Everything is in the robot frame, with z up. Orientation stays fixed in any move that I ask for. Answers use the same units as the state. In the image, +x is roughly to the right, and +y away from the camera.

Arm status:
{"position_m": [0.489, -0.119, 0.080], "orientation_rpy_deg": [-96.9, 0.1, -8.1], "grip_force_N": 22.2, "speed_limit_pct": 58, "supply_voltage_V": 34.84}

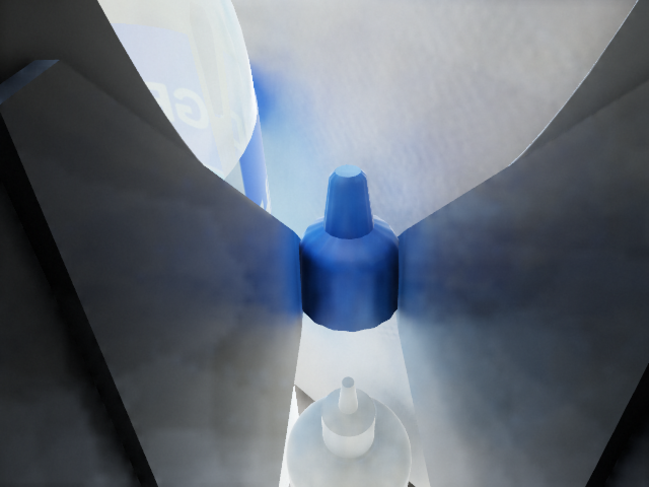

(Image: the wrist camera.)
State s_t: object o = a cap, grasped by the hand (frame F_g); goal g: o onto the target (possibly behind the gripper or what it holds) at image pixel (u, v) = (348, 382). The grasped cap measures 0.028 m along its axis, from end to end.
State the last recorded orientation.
[-96.9, 0.1, -8.1]

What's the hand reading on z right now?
0.080 m

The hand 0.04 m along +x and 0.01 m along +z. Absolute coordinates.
[0.529, -0.119, 0.090]
